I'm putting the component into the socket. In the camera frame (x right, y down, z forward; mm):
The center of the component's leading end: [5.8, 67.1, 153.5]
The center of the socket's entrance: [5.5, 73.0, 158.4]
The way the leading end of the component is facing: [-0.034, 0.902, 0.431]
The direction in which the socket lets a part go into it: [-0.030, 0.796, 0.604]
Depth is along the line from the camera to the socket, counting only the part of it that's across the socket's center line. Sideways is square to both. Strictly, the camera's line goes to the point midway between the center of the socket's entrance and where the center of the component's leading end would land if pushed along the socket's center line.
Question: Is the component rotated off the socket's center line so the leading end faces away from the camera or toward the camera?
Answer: Toward
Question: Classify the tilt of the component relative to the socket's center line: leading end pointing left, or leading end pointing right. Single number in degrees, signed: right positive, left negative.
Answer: 1
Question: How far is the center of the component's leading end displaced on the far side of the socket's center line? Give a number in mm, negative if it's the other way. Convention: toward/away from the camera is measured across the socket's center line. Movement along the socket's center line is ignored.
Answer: -0.3
